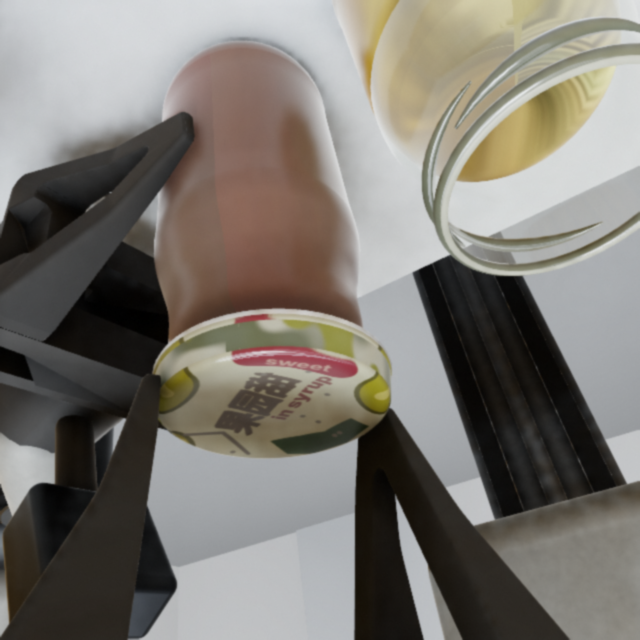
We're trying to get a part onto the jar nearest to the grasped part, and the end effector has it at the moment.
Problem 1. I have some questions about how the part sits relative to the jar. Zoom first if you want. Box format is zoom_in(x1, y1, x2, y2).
zoom_in(110, 190, 440, 520)
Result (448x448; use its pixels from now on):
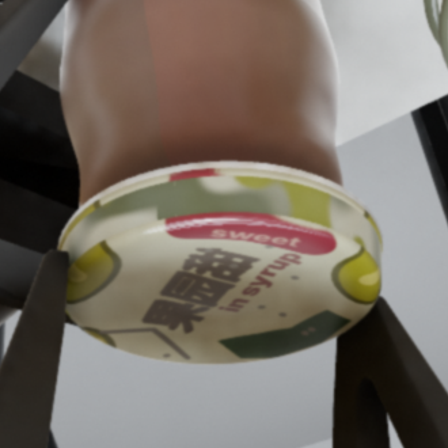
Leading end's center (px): (223, 256)
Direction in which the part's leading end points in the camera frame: [-0.07, -0.80, 0.60]
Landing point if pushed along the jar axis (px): (218, 211)

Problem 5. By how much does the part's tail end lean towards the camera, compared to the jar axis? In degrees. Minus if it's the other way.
-1
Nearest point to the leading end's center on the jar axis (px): (221, 272)
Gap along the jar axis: 10 mm
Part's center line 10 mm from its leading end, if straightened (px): (228, 304)

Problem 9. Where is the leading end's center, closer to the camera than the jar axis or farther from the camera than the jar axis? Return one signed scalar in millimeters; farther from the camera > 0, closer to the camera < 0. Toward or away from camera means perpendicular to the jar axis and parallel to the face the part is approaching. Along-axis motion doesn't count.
-6

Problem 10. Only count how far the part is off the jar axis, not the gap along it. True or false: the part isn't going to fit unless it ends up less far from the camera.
False
